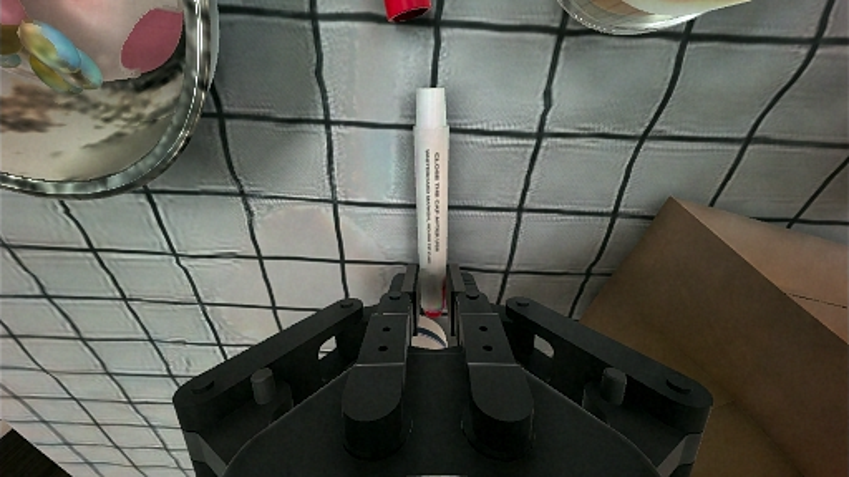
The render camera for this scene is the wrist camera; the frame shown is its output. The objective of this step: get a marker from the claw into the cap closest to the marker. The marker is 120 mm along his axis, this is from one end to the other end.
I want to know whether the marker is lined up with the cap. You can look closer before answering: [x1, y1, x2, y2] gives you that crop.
[290, 0, 590, 300]
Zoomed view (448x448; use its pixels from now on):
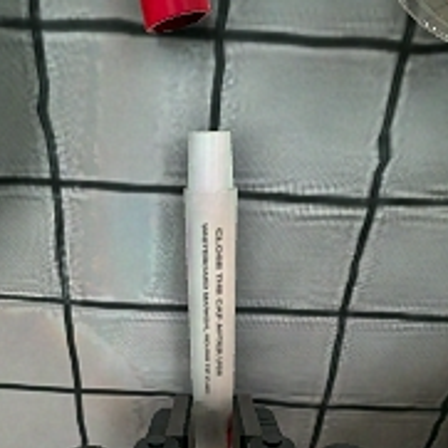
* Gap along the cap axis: 24.3 mm
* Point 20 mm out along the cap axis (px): (198, 115)
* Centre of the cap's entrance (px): (178, 22)
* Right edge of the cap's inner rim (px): (205, 13)
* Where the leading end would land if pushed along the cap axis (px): (187, 19)
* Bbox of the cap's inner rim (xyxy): [151, 11, 205, 31]
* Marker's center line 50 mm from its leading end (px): (211, 306)
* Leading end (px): (209, 131)
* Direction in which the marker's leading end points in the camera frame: [-0.02, -0.87, -0.49]

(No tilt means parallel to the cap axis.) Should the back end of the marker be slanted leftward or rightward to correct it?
It should be slanted rightward.

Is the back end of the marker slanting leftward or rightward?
It slants leftward.

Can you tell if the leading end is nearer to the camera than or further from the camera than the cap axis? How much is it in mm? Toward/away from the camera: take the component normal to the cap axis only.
Unclear from this view: probably between 10.0 mm nearer and 3.0 mm further. A closer look or another angle would help.
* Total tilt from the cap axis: 12.0°
